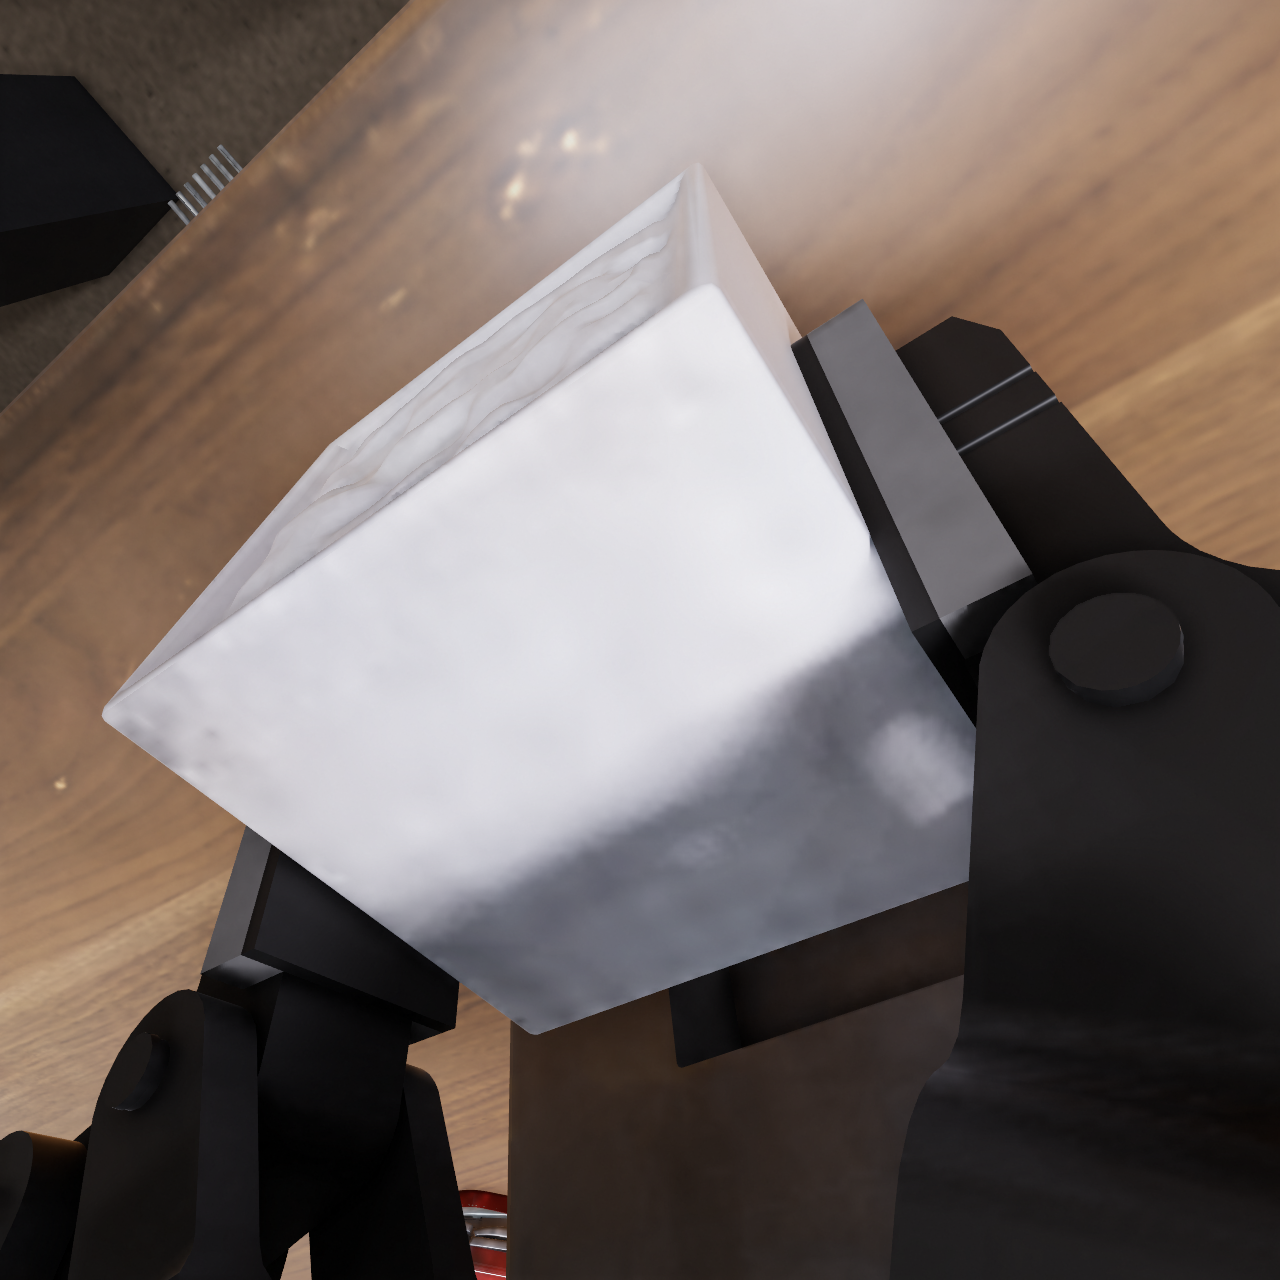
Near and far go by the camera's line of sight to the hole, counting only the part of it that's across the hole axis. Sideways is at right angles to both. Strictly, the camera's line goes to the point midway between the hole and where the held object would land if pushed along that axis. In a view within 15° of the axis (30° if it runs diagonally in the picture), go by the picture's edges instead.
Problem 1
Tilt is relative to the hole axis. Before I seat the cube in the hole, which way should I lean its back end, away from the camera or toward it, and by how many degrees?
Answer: Toward the camera, by 10 degrees.
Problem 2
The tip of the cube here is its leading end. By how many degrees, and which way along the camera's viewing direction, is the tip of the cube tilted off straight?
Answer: 10° toward the camera
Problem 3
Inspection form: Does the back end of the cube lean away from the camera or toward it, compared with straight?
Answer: The back end leans 10° away from the camera.
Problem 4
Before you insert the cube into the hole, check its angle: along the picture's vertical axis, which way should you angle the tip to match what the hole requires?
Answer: Up
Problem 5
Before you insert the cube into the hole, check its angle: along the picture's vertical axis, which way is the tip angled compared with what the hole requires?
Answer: Down
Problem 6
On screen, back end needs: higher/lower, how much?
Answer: Lower, 7°
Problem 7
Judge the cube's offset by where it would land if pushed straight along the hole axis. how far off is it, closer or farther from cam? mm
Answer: closer, 10.3 mm
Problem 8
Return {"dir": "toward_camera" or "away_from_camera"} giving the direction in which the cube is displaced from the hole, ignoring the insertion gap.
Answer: {"dir": "toward_camera"}
